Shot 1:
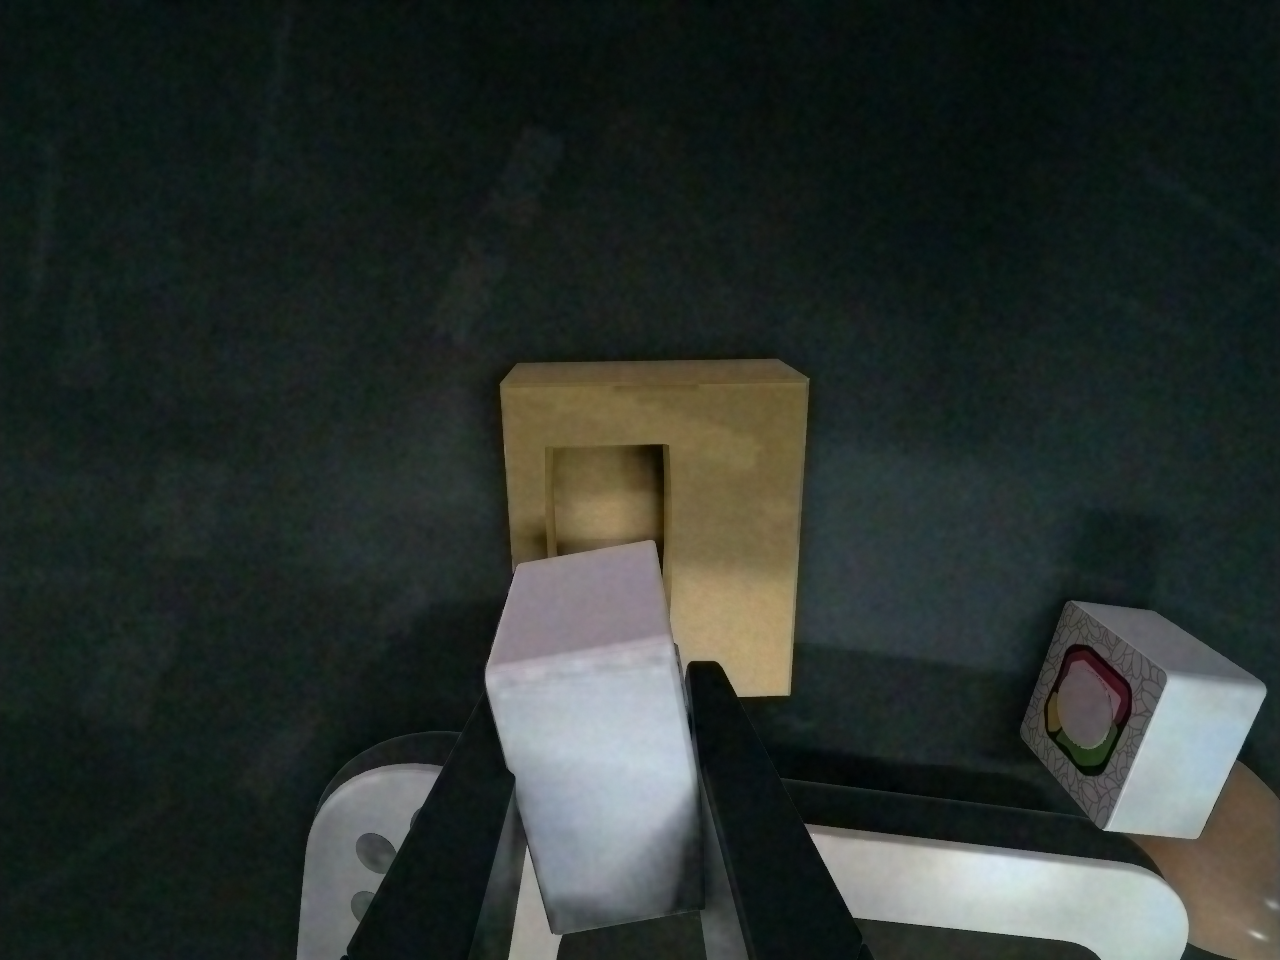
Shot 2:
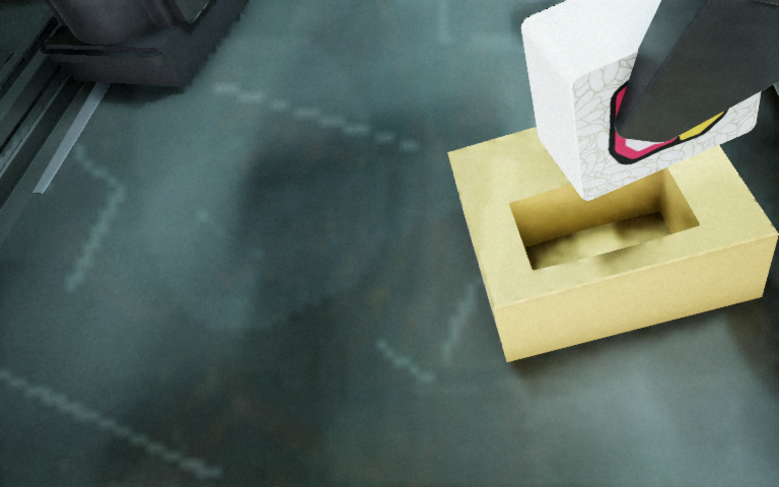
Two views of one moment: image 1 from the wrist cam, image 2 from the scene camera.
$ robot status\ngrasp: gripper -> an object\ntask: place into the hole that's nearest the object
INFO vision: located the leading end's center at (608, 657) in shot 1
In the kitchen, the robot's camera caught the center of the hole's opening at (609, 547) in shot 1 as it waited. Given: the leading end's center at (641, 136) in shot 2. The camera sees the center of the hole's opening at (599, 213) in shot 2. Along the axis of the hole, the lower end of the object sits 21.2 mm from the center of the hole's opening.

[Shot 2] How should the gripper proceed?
Turn the object 9 degrees clockwise, as seen from its rear end. Move the object 9 mm to the left and 3 mm nearer to the camera. Then guide it straight in.

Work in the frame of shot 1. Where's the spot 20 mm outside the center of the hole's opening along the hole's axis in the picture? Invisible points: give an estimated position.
(610, 599)

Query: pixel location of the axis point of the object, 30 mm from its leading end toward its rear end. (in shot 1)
(609, 796)

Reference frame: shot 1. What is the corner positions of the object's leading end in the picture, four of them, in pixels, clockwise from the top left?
(517, 560), (654, 535), (692, 746), (567, 768)

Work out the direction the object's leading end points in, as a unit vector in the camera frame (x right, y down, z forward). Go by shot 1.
[-0.05, -0.28, 0.96]

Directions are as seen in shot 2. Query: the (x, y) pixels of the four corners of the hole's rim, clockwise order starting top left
(508, 201), (662, 158), (701, 227), (532, 272)

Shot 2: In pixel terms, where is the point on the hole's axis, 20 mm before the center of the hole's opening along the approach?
(597, 151)

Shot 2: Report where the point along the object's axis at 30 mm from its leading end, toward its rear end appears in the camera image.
(641, 10)

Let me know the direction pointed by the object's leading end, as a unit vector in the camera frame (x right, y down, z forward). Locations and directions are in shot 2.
[0.27, 0.60, 0.75]

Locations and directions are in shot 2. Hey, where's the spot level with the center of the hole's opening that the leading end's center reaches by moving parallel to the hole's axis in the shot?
(639, 204)

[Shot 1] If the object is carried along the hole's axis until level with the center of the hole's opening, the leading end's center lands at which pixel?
(608, 594)

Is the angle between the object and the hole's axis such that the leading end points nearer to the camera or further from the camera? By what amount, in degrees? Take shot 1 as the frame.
further, 1 degree
